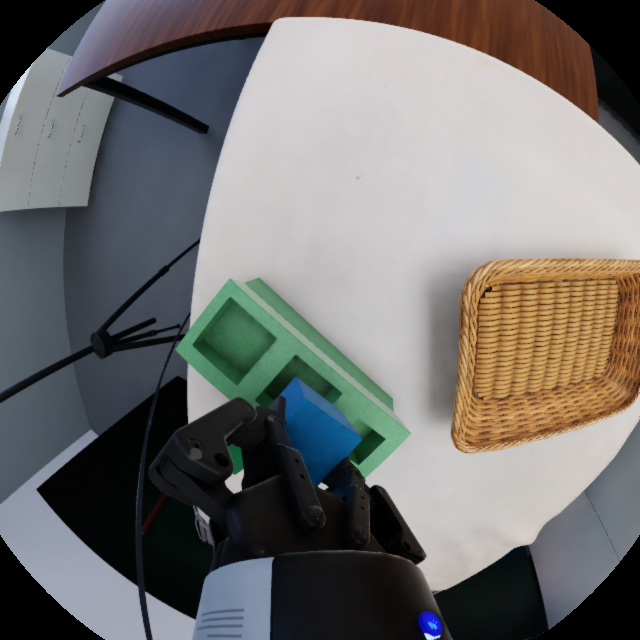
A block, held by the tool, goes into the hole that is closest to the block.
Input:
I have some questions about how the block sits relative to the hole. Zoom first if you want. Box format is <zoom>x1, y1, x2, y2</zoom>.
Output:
<zoom>200, 290, 390, 480</zoom>
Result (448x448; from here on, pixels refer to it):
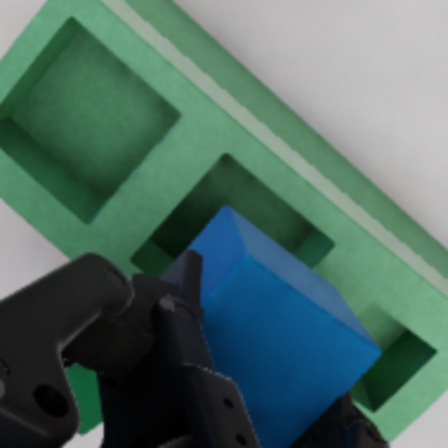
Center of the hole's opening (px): [232, 253]
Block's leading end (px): [233, 303]
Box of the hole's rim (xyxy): [128, 151, 337, 345]
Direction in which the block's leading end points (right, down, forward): [-0.19, -0.05, 0.98]
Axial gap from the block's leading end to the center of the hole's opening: 9.2 mm
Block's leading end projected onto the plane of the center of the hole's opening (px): [233, 291]

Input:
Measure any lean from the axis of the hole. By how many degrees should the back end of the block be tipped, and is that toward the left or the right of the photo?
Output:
7.1°, toward the left.

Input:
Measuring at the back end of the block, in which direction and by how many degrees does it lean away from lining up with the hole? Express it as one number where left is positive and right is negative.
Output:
-7.1°

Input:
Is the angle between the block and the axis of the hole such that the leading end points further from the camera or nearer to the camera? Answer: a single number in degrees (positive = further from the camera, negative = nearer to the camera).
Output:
1.8

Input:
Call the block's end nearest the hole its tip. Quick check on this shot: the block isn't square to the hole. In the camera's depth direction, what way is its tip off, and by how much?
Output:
Away from the camera, 1.8°

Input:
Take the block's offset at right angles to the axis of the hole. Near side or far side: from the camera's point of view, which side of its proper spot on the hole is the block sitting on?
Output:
Far side

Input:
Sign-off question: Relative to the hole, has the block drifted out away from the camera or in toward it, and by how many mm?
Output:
Out away from the camera, 14.2 mm
